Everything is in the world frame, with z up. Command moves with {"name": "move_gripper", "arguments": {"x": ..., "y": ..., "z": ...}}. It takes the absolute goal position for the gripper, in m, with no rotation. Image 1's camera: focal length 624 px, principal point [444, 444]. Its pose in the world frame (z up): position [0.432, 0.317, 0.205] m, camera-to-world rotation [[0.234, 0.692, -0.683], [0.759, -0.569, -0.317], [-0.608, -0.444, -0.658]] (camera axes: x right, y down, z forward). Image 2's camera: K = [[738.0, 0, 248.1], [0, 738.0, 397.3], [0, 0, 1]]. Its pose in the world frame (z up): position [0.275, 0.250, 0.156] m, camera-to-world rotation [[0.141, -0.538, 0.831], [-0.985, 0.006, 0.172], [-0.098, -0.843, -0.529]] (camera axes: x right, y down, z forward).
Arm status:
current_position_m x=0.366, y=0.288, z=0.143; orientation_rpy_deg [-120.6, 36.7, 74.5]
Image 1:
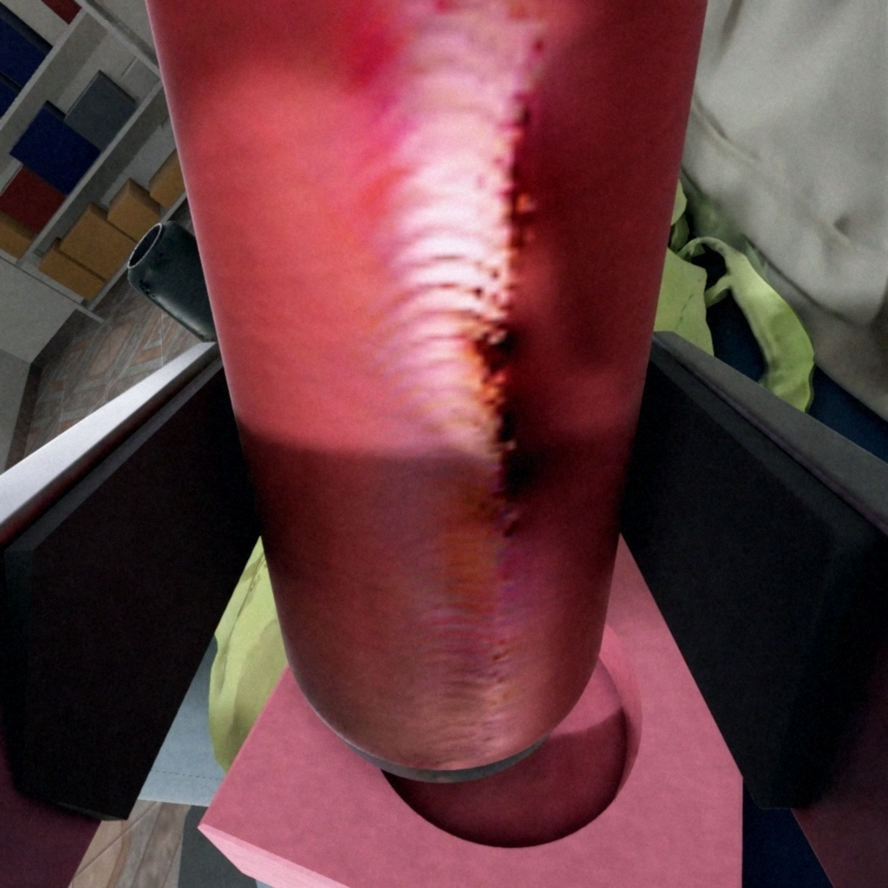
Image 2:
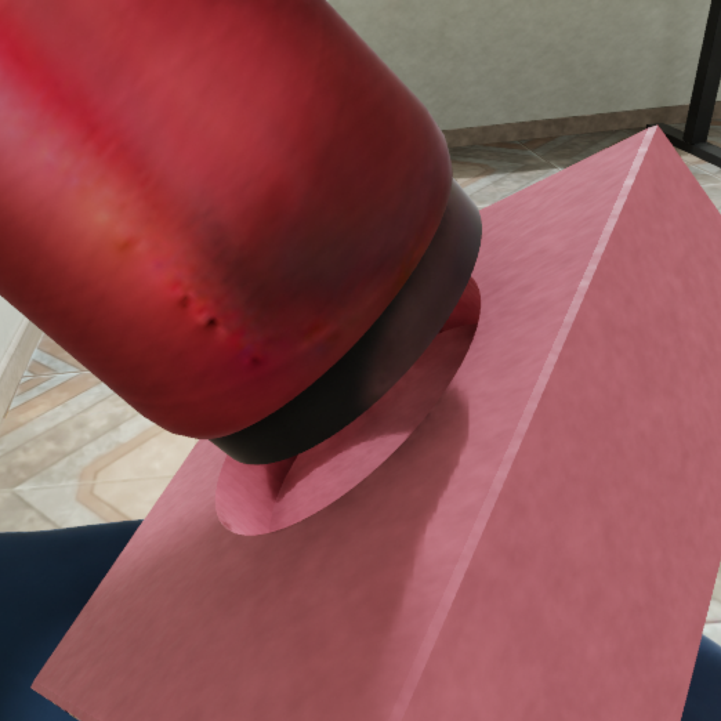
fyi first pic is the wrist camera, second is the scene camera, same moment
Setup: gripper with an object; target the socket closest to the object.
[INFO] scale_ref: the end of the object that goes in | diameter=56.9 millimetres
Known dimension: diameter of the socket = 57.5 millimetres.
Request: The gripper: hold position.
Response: {"name": "move_gripper", "arguments": {"x": 0.366, "y": 0.288, "z": 0.143}}

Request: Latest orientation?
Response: [-120.6, 36.7, 74.5]
